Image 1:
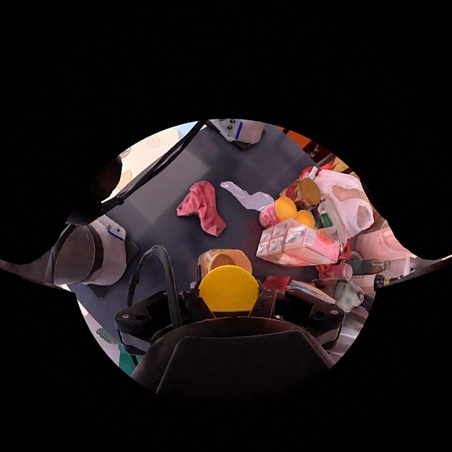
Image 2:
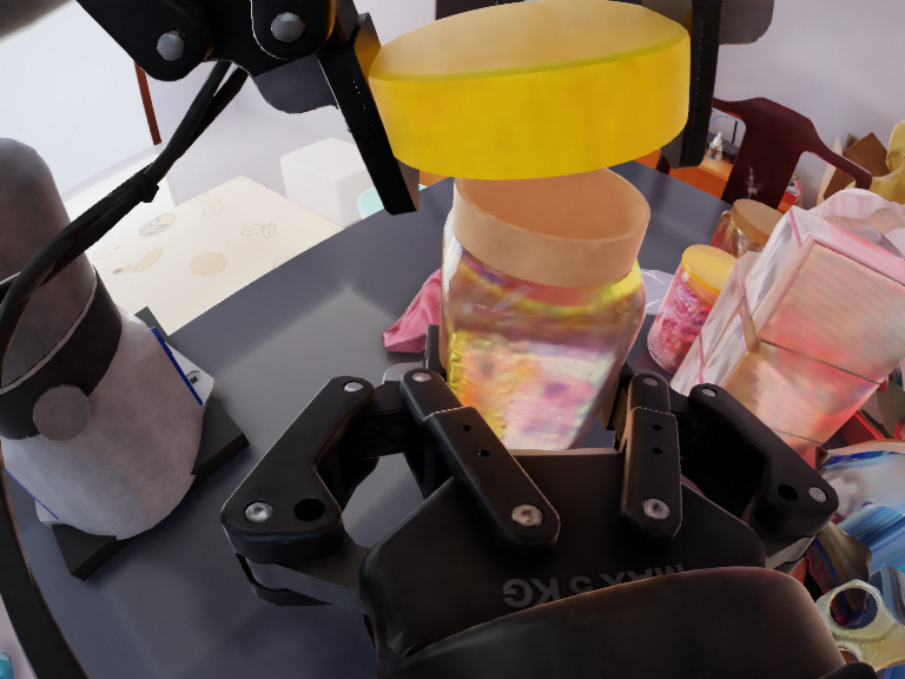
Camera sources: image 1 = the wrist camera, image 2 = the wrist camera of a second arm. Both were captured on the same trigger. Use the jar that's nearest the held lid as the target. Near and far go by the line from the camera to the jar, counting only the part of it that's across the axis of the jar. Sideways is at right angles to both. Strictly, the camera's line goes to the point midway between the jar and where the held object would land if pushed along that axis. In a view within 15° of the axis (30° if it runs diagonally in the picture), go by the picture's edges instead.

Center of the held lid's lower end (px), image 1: (228, 293)
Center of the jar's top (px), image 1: (231, 271)
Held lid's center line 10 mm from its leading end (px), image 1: (228, 295)
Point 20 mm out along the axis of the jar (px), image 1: (237, 271)
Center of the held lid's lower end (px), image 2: (533, 101)
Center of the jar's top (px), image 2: (554, 186)
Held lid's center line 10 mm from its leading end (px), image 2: (525, 54)
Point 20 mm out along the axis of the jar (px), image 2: (566, 117)
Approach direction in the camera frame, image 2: [-0.04, 0.69, 0.72]
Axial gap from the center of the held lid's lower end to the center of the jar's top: 29 mm
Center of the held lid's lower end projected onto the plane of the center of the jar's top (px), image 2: (516, 224)
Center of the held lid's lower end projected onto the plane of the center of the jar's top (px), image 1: (221, 289)
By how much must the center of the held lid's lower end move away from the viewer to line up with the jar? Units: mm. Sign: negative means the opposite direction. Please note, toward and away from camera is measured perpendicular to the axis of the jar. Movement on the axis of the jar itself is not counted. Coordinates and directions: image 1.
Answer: 6
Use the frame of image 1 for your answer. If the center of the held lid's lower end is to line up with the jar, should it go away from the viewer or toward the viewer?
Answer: Away
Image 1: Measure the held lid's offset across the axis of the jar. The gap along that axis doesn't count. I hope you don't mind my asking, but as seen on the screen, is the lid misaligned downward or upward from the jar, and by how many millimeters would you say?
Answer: Downward, 25 mm
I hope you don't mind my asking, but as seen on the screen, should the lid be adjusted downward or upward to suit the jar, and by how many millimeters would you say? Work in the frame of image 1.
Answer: Upward, 25 mm
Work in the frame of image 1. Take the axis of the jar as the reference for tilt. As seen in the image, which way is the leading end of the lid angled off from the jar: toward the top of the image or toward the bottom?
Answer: top
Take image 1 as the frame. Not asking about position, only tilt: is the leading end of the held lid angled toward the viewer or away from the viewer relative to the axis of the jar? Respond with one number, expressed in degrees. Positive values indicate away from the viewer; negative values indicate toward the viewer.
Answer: 13
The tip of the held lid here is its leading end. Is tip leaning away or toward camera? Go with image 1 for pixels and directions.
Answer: away
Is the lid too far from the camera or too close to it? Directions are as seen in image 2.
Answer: Too close to the camera, by 24 mm.
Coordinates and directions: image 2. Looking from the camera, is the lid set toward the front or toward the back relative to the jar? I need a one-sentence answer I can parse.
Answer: It is set toward the front.
